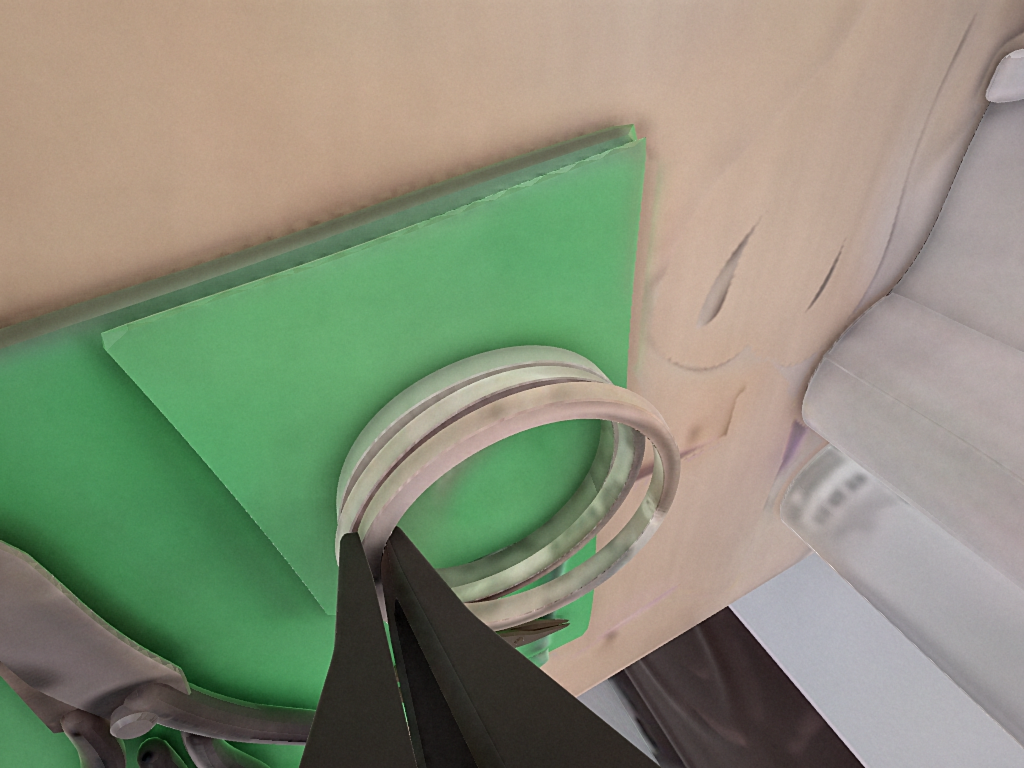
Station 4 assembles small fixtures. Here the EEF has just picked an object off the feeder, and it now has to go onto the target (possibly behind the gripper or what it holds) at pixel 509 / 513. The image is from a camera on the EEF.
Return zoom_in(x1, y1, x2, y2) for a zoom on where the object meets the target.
zoom_in(310, 170, 850, 710)
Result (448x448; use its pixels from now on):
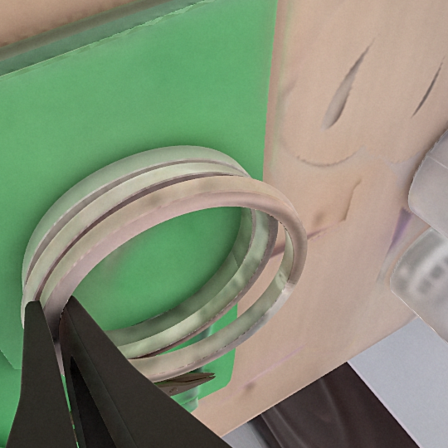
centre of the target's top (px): (165, 284)
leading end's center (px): (180, 287)
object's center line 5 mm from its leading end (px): (186, 300)
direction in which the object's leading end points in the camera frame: [-0.37, -0.60, 0.70]
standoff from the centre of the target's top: 3.6 mm
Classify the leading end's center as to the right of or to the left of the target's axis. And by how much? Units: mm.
right, 3.4 mm
